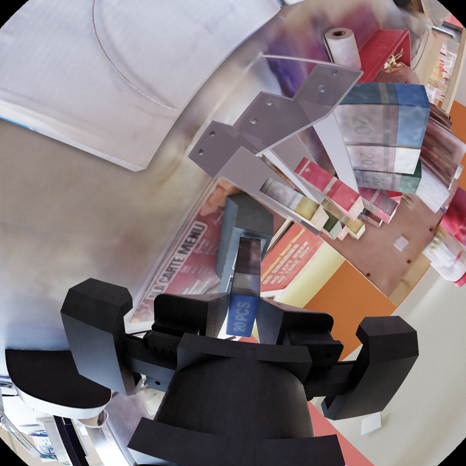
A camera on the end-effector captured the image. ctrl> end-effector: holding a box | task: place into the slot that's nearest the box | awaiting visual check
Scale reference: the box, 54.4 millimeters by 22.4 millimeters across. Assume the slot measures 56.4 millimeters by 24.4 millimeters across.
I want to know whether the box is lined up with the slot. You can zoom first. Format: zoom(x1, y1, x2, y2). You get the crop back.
zoom(190, 190, 360, 360)
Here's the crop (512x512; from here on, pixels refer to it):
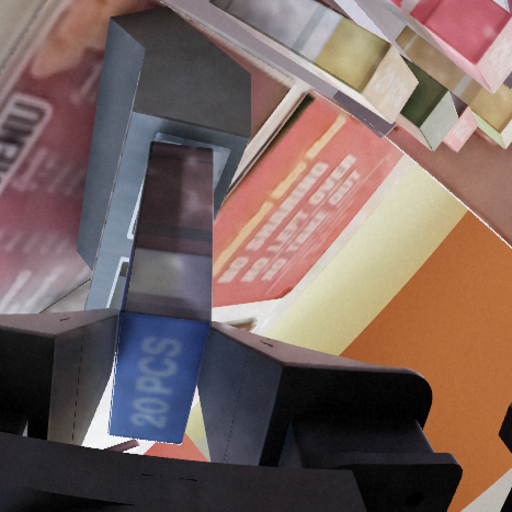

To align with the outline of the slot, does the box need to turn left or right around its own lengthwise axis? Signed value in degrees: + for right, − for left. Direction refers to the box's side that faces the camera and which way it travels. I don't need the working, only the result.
7

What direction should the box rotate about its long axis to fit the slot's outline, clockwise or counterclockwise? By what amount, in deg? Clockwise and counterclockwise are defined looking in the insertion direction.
clockwise, 7°

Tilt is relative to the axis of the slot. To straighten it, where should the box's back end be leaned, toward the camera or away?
It should be leaned away from the camera.

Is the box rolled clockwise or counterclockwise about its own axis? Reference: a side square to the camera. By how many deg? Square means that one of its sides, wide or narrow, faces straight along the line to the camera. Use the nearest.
clockwise, 2°

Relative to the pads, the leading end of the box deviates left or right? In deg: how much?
0°

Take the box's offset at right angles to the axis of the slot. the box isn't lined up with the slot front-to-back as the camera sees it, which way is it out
forward, toward the camera

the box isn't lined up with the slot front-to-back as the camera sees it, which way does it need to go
back, away from the camera

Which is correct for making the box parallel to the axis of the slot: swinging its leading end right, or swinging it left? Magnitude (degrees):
right, 1°

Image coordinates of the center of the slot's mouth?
(174, 197)

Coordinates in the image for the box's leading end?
(173, 207)

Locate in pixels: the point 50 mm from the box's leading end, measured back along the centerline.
(163, 299)

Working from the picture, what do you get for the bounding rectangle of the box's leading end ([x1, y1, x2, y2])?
[136, 140, 213, 267]

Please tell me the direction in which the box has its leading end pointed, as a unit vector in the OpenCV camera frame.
[0.11, -0.46, 0.88]

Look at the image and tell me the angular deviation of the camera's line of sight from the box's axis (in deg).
35°

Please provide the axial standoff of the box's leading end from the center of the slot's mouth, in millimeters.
8.0 mm

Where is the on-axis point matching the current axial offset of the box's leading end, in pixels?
(172, 213)

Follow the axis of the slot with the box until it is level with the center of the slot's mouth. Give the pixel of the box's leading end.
(175, 192)
